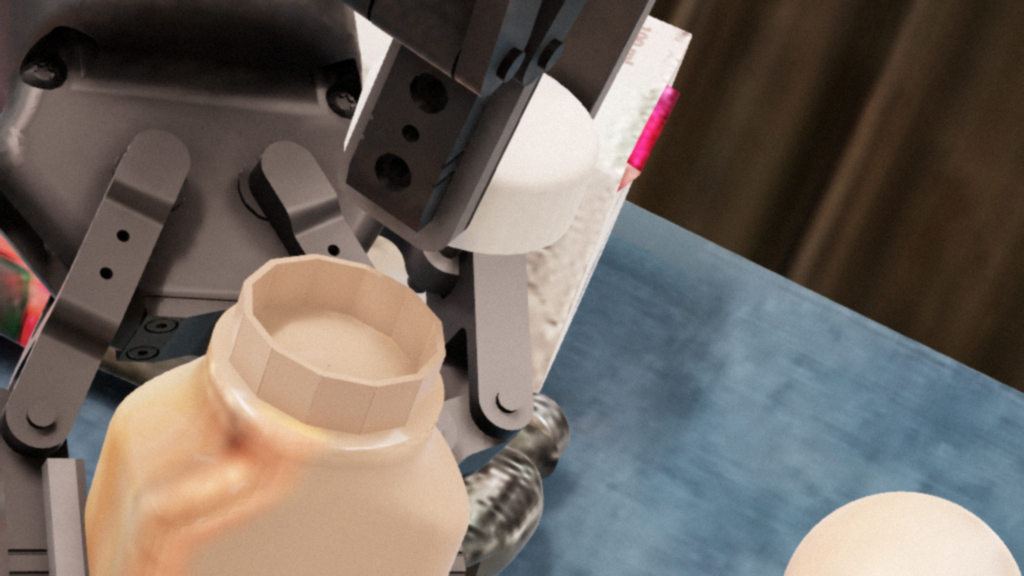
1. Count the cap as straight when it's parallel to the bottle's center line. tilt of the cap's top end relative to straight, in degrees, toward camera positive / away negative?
+3°

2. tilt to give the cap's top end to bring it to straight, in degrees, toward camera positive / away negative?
-3°

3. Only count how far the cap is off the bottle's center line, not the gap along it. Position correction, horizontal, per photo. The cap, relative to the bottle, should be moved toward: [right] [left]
Left

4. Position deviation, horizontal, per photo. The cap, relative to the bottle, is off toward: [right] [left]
Right

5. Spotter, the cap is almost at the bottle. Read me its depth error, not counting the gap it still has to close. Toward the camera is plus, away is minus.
-22.0 mm
